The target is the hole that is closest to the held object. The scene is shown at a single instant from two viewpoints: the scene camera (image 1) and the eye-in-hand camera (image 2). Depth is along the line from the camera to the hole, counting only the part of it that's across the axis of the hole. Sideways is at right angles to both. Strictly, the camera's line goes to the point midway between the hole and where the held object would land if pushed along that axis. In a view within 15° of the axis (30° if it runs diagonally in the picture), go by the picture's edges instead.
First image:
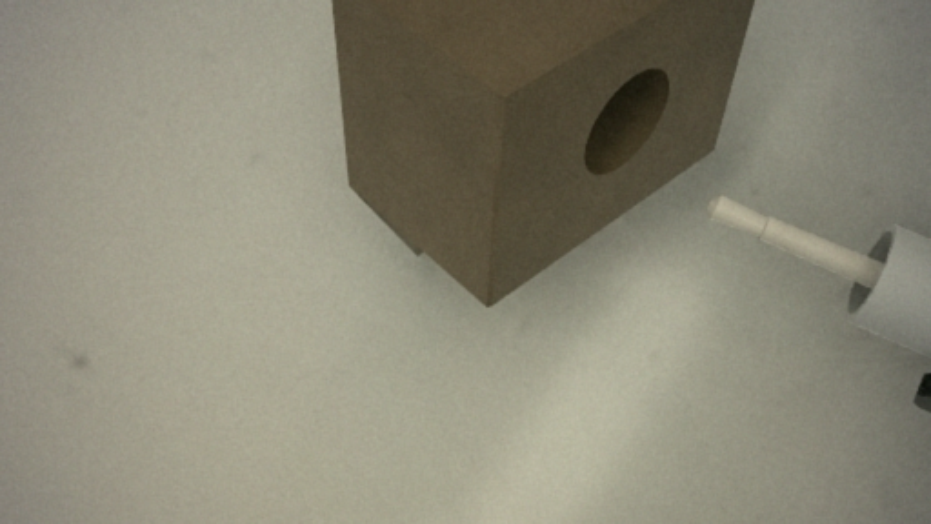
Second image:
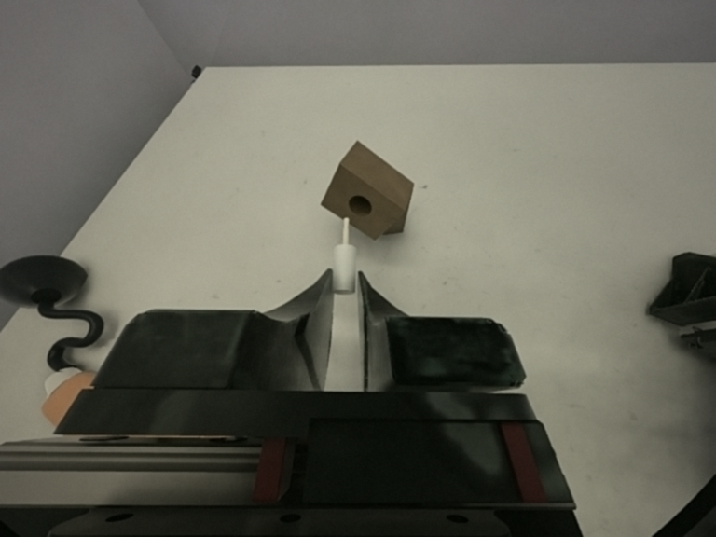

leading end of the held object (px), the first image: (709, 203)
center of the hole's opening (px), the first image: (627, 123)
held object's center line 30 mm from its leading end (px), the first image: (904, 287)
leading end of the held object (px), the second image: (346, 218)
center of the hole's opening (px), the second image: (360, 206)
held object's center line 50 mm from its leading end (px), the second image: (344, 283)
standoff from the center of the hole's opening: 20.6 mm
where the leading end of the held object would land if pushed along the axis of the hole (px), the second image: (355, 201)
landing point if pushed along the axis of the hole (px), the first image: (607, 132)
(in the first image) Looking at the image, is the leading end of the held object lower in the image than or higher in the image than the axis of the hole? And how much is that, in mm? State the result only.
lower, 2.9 mm
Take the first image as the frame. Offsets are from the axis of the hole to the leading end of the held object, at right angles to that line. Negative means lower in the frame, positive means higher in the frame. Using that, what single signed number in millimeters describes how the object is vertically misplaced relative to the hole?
-2.9 mm
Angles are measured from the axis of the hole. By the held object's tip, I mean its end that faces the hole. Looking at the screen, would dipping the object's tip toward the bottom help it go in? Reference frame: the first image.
No
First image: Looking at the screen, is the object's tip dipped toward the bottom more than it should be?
Yes
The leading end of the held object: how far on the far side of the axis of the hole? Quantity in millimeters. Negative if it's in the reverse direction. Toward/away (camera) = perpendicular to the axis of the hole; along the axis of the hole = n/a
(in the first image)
-4.0
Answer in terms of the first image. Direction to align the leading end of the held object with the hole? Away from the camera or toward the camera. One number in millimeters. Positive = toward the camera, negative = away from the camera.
-4.0
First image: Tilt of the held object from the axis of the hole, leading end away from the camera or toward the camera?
toward
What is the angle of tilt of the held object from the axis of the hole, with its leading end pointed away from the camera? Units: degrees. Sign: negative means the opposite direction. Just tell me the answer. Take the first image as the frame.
-23
